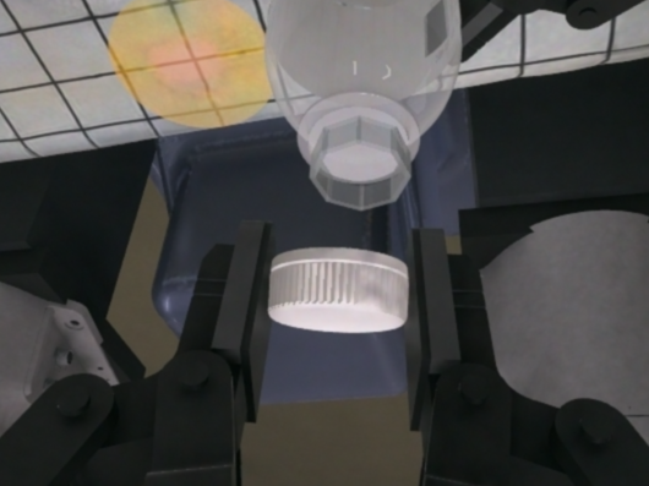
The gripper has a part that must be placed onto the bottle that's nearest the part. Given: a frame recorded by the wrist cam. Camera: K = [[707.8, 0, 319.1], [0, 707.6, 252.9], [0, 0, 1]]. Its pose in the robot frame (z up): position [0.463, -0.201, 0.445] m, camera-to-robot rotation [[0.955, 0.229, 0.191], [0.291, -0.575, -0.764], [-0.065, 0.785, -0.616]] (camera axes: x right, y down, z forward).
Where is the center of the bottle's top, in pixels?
(360, 176)

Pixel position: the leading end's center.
(339, 266)

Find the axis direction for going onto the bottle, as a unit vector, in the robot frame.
[0.00, 0.00, -1.00]

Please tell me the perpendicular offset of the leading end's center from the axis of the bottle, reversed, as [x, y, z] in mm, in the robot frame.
[4.0, -0.7, 0.0]

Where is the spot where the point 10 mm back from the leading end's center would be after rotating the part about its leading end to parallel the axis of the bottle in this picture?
(337, 304)

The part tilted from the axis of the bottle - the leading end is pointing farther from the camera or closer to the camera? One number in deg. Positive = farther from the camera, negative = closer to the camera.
-22

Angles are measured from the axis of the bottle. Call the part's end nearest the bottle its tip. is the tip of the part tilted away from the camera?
no

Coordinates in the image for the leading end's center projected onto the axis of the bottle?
(356, 272)

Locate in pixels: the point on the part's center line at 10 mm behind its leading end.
(337, 311)

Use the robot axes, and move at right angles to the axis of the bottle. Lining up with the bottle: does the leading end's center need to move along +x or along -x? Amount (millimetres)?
+x, 4.0 mm

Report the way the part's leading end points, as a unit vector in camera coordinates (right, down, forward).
[0.06, -0.96, 0.27]

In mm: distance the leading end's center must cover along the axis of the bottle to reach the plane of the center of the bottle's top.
28.7 mm

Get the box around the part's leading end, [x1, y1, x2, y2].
[271, 246, 407, 282]

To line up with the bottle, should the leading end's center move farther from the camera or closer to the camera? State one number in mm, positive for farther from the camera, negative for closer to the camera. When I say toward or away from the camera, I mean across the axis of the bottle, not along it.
1.8

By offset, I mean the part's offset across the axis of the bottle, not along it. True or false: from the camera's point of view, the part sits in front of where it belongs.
True

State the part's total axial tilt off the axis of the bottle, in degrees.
22 degrees

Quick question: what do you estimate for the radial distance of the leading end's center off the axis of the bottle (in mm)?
4.1 mm
